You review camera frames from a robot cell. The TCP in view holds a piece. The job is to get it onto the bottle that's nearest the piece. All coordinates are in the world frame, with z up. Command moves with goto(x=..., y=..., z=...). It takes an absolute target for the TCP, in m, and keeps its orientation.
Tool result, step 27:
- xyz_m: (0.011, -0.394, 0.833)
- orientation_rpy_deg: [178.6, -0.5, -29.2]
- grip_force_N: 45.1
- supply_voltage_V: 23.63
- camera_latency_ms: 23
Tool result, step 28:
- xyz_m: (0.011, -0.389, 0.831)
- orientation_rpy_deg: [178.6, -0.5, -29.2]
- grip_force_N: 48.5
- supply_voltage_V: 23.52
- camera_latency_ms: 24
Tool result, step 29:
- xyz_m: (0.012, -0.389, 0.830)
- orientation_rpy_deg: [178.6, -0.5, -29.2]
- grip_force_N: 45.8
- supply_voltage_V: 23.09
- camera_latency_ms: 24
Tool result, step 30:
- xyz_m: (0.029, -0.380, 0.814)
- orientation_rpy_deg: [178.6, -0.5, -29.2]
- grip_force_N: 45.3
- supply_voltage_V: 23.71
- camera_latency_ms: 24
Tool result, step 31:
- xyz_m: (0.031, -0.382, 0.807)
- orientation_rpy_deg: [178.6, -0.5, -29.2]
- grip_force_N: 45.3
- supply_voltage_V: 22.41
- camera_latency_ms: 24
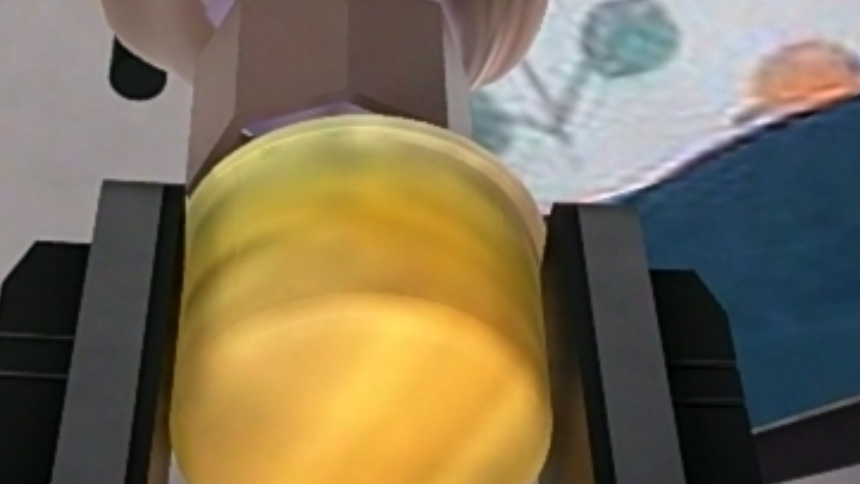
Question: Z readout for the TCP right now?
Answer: 0.807
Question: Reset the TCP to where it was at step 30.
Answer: goto(x=0.029, y=-0.380, z=0.814)
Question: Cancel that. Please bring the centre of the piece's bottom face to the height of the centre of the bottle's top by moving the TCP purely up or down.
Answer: goto(x=0.031, y=-0.382, z=0.798)
